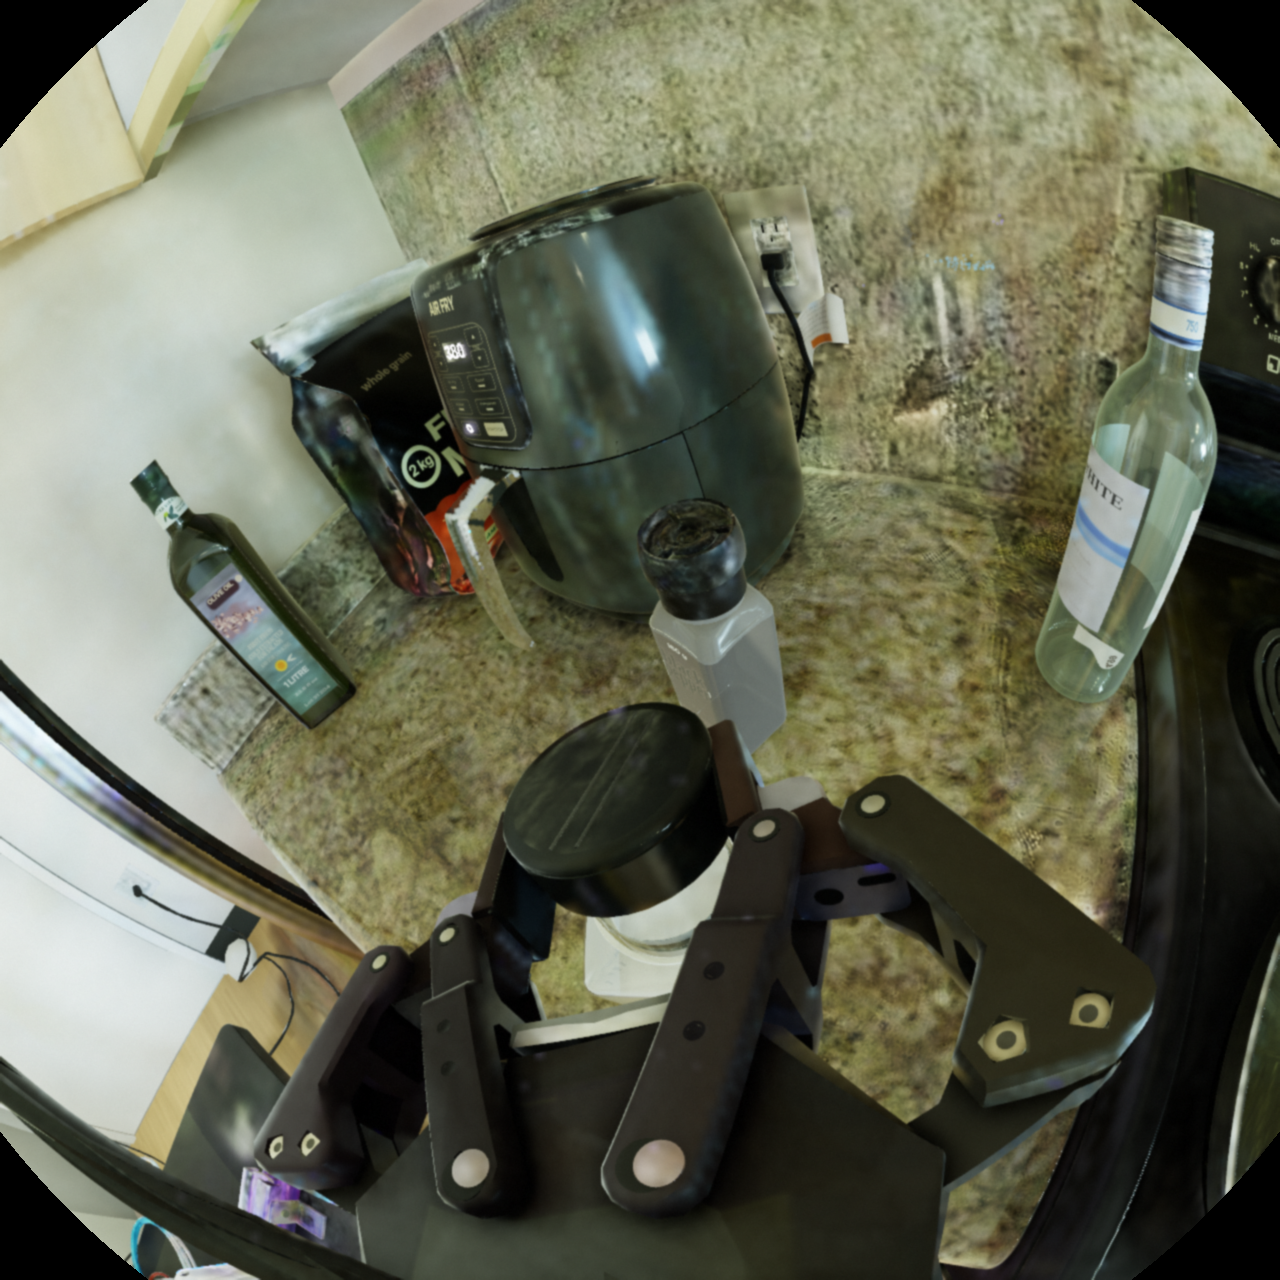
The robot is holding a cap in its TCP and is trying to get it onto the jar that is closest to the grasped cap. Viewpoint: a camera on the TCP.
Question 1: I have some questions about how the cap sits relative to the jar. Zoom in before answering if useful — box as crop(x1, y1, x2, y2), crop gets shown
crop(470, 670, 890, 1090)
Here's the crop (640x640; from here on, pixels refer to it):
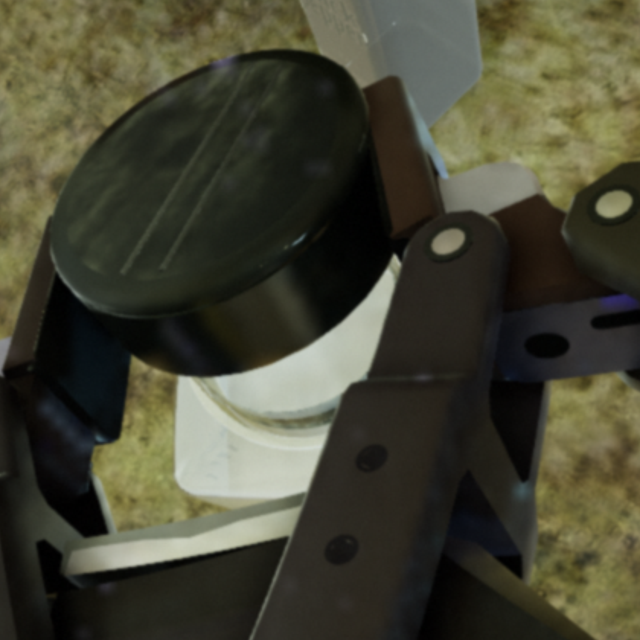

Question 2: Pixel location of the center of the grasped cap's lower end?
[250, 240]

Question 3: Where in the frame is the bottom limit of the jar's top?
[285, 419]

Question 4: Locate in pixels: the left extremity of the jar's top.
[170, 313]

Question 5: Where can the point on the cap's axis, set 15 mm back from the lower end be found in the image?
[209, 179]

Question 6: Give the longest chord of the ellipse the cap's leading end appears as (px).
329 px

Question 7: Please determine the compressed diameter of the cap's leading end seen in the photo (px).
214 px

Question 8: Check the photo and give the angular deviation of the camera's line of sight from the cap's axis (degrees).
50°

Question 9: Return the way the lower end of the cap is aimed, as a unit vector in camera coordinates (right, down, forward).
[0.43, 0.81, 0.40]

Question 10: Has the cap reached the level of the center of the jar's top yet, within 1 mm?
No

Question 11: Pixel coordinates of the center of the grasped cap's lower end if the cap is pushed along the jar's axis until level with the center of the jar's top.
[302, 309]

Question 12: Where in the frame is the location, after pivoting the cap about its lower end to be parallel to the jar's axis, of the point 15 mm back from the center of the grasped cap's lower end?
[223, 201]

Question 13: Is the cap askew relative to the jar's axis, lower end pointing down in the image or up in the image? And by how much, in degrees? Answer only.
Down, 18°

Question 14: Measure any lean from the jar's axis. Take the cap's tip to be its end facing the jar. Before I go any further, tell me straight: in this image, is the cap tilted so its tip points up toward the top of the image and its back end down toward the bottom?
No

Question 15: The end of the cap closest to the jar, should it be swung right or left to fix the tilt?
It should be swung left.

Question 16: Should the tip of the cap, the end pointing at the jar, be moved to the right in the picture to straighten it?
No

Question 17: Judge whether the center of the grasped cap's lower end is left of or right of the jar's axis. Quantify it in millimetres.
Right, 4 mm

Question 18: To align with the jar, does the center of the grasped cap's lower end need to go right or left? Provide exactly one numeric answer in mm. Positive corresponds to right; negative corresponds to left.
-4

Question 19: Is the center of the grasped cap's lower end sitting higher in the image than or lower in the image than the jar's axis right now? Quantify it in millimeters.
Lower, 2 mm
